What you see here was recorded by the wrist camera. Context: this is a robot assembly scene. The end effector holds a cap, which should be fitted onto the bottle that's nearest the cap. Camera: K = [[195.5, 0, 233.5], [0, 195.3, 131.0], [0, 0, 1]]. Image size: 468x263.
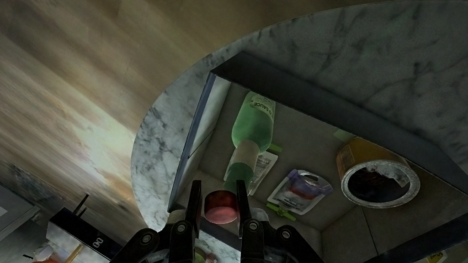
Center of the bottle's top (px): (234, 191)
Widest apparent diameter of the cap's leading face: 33 px
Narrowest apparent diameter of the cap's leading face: 19 px
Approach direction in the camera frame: [0.28, -0.51, 0.81]
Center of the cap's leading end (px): (221, 200)
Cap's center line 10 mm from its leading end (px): (221, 211)

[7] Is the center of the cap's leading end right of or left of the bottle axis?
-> Left

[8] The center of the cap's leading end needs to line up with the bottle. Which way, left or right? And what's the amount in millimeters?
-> Right, 7.6 mm

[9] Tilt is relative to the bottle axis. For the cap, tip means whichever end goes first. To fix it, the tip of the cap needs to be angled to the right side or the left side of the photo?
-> It needs to be angled to the right side.

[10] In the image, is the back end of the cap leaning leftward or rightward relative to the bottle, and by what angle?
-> Rightward, 20.9°
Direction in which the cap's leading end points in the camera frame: [-0.07, -0.59, 0.80]
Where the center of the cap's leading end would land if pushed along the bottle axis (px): (225, 189)
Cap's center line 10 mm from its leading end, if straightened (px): (216, 210)
